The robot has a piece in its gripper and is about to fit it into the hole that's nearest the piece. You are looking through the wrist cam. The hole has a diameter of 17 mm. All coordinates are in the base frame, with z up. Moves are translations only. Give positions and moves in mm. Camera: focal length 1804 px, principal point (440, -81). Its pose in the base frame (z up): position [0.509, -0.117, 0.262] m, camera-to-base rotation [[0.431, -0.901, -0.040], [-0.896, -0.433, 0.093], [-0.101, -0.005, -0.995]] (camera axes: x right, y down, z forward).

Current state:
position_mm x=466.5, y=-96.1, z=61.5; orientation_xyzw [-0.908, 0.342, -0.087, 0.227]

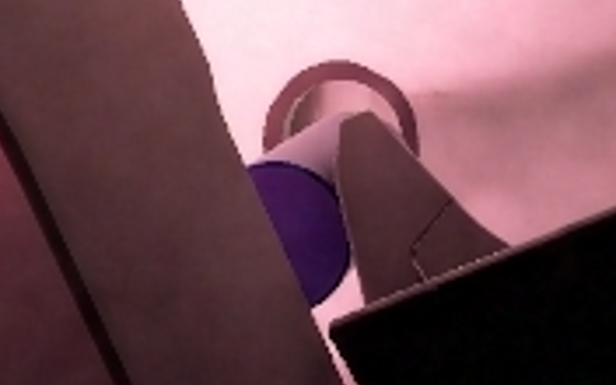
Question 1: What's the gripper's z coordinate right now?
61.5 mm
